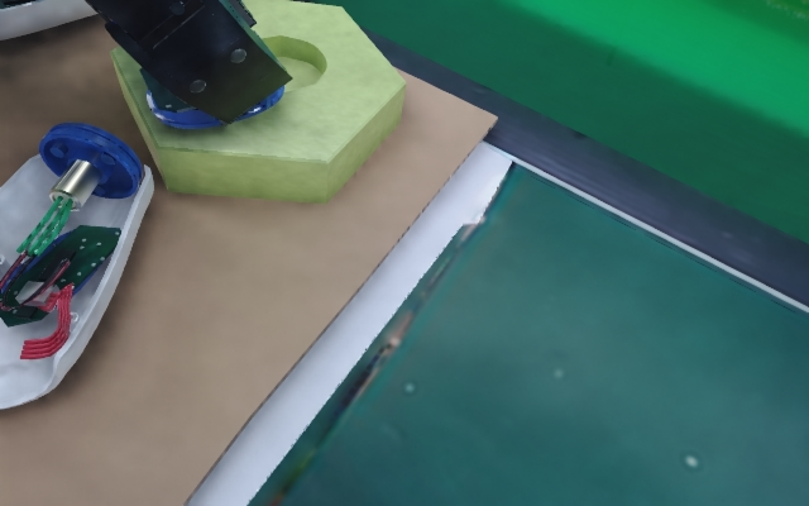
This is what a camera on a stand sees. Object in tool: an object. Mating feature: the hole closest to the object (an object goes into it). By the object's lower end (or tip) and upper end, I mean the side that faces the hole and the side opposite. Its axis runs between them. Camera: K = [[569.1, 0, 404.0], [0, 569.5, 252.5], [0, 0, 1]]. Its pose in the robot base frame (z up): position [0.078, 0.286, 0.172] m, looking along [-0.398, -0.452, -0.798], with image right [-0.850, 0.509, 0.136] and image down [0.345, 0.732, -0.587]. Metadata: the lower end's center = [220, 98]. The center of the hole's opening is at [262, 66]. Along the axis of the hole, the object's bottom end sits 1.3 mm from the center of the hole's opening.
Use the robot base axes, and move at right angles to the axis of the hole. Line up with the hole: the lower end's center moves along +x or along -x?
-x
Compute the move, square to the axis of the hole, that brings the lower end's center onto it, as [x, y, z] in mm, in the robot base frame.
[-21.9, -13.7, 0.0]
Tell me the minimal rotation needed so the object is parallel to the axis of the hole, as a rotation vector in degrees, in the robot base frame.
[-1, 0, 0]
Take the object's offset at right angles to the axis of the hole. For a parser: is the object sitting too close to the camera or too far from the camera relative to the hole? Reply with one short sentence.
It is too close to the camera.
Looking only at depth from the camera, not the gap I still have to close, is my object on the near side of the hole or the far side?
It's on the near side.
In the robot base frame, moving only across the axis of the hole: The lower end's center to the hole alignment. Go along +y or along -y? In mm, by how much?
-y, 13.7 mm
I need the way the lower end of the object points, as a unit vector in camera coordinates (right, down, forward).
[-0.13, 0.59, 0.79]
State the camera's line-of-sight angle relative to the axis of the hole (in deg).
54 degrees
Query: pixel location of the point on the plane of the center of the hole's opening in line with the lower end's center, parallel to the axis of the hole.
[220, 101]
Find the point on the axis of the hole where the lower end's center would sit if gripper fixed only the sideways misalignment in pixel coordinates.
[262, 63]
